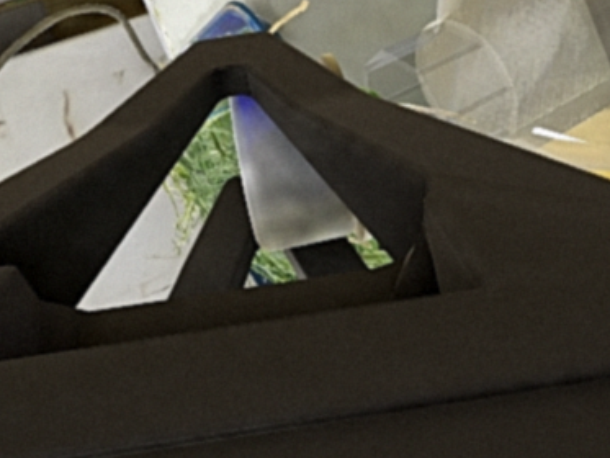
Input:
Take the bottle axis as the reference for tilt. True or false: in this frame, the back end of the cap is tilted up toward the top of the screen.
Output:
True

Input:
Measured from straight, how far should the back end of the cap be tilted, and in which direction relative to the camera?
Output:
14°, toward the camera
